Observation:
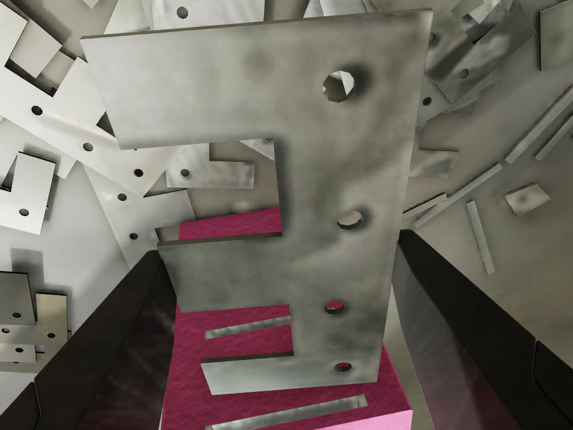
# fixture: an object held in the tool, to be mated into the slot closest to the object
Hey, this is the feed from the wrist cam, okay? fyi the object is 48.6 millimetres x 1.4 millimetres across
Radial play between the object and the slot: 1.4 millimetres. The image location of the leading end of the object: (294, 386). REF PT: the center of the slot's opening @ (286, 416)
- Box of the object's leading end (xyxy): [212, 377, 376, 395]
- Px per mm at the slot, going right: 2.9
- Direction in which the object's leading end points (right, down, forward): [0.06, 0.75, 0.65]
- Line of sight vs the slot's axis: 31 degrees
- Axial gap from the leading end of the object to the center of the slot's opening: 27 mm
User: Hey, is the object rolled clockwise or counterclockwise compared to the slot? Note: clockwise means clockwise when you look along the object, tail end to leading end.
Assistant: Clockwise
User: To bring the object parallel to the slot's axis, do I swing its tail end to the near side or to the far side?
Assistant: Far side
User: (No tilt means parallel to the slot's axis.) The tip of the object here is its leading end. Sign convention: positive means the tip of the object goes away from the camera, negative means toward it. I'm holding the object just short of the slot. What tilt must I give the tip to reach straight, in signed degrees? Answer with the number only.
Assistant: -7
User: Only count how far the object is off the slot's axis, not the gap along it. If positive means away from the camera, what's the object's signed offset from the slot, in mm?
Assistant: -7 mm
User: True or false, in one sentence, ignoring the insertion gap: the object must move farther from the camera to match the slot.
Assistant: True, it must move farther from the camera.
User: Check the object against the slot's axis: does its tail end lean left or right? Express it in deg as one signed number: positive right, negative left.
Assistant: +1
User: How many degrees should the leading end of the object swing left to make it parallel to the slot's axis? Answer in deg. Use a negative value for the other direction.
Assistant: -1
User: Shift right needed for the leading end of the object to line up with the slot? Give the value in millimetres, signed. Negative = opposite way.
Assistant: -4
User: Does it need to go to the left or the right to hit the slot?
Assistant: left
